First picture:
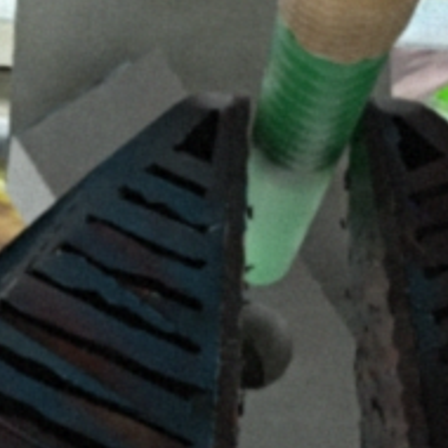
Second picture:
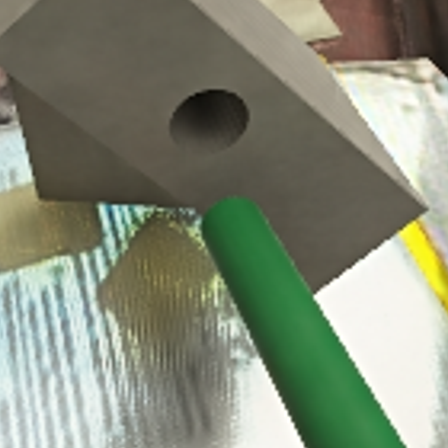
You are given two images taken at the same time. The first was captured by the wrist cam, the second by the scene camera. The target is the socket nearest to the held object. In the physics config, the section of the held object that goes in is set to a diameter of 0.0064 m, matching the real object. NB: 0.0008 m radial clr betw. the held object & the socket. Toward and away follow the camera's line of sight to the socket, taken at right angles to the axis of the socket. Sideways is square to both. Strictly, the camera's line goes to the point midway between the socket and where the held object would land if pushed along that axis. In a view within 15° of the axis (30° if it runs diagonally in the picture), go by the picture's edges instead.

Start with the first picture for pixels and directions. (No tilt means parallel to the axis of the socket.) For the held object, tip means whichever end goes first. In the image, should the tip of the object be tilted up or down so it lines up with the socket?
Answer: down

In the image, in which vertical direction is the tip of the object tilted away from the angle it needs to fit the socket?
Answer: Up

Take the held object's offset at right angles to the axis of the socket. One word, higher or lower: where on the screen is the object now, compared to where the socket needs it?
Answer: higher

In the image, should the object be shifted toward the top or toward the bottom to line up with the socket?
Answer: Toward the bottom

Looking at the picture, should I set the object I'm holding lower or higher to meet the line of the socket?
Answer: lower

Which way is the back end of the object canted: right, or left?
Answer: It's canted left.

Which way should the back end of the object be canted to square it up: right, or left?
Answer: It should be canted right.
